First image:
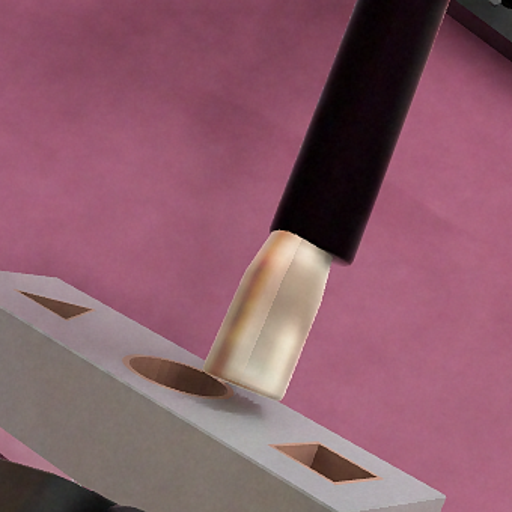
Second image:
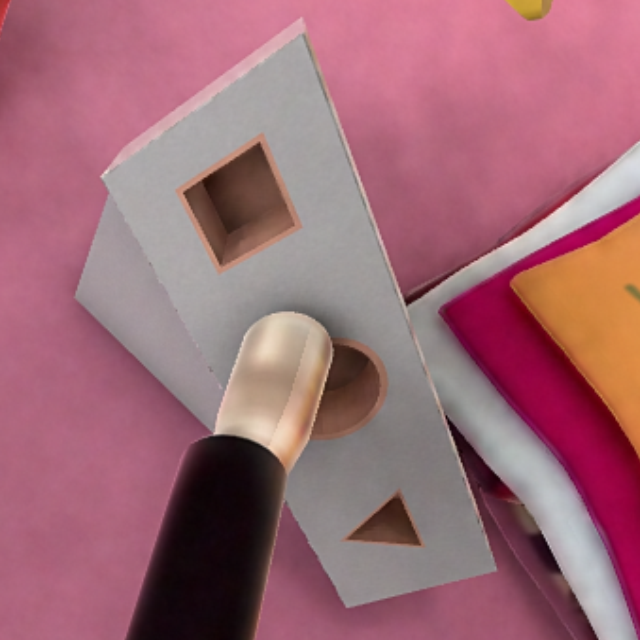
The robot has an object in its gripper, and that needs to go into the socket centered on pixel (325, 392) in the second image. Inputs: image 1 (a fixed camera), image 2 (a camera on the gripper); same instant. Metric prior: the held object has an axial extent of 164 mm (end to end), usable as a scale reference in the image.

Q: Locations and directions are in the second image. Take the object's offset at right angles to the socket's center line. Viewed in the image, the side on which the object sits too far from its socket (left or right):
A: Left

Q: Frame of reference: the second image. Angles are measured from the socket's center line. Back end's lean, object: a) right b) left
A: b

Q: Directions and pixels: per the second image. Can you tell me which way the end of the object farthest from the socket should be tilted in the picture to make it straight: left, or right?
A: Right

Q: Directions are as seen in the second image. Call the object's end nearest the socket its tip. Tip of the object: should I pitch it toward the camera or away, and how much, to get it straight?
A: Away, 11°

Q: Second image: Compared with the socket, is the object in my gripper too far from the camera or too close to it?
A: It's too close to the camera.

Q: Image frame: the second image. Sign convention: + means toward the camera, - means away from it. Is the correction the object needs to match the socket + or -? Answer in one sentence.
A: The correction is -.
